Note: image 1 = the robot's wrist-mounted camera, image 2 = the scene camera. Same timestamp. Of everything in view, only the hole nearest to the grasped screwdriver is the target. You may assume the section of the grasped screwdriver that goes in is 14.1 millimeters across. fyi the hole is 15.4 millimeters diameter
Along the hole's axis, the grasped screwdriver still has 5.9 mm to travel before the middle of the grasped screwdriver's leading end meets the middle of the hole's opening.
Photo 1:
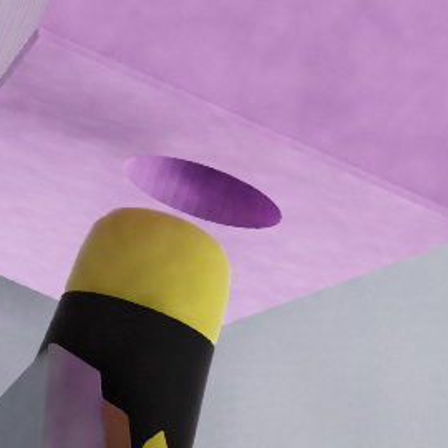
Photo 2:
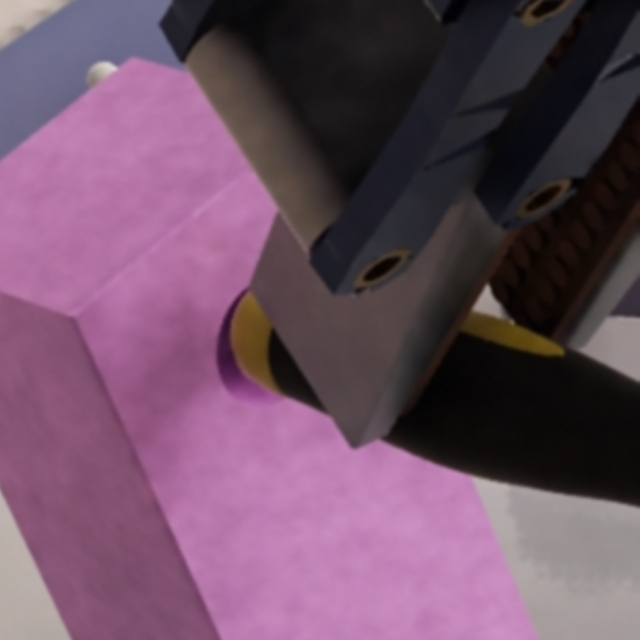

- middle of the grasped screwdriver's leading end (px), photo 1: [169, 222]
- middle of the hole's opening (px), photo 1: [201, 192]
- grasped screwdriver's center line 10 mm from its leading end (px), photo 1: [134, 331]
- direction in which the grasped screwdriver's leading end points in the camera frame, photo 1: [0.33, -0.85, 0.41]
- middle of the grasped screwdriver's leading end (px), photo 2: [260, 324]
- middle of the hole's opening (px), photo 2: [268, 341]
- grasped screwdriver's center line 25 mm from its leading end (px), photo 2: [410, 373]
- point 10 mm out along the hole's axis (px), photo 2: [326, 361]
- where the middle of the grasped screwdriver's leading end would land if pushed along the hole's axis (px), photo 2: [227, 313]
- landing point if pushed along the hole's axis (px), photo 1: [190, 161]
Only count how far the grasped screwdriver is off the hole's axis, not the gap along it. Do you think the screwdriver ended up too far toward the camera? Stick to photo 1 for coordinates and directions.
Yes
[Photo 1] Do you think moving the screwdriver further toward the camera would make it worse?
Yes
